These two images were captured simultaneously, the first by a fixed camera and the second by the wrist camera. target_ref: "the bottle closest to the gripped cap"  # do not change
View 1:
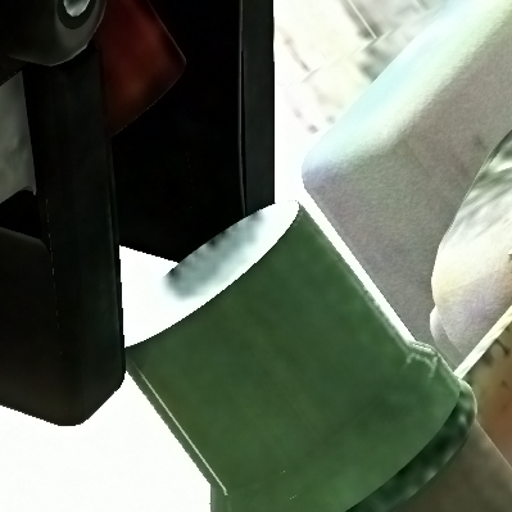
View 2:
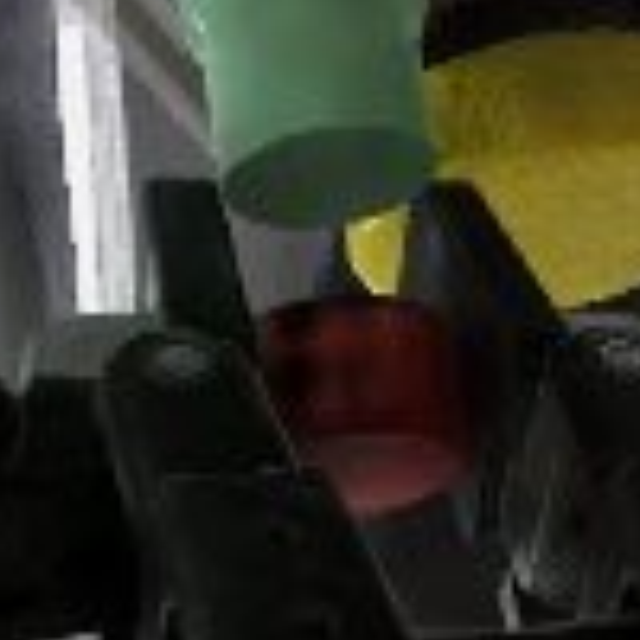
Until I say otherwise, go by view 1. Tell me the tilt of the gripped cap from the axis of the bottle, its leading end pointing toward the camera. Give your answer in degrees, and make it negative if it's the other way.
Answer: -2

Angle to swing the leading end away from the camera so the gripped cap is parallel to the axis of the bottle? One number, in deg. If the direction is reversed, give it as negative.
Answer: -2

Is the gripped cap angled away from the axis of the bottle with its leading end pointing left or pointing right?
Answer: Left

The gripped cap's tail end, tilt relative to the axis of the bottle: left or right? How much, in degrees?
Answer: Right, 4 degrees

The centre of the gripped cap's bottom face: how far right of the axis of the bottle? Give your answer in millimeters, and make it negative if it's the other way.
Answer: -1.3

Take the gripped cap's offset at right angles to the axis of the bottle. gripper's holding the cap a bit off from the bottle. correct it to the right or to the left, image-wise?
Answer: to the right

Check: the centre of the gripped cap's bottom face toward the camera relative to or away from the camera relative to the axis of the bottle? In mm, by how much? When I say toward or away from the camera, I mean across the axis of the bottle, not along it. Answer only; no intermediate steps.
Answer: Away, 3.6 mm

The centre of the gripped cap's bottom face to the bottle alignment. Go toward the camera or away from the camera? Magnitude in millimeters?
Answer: Toward, 3.6 mm
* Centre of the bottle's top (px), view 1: (202, 273)
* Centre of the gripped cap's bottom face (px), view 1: (78, 133)
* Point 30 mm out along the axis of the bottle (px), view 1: (1, 5)
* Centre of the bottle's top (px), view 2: (330, 181)
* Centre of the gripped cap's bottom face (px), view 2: (328, 351)
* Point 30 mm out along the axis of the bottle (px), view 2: (370, 472)
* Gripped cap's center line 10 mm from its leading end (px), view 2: (339, 446)
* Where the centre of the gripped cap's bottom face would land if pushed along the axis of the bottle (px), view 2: (308, 198)
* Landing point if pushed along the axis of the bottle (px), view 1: (186, 275)

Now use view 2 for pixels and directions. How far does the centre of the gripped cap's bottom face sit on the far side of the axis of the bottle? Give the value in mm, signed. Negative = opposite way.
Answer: +3.0

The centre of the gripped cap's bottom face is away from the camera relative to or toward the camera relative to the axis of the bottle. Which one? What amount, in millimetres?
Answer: Away, 3.0 mm
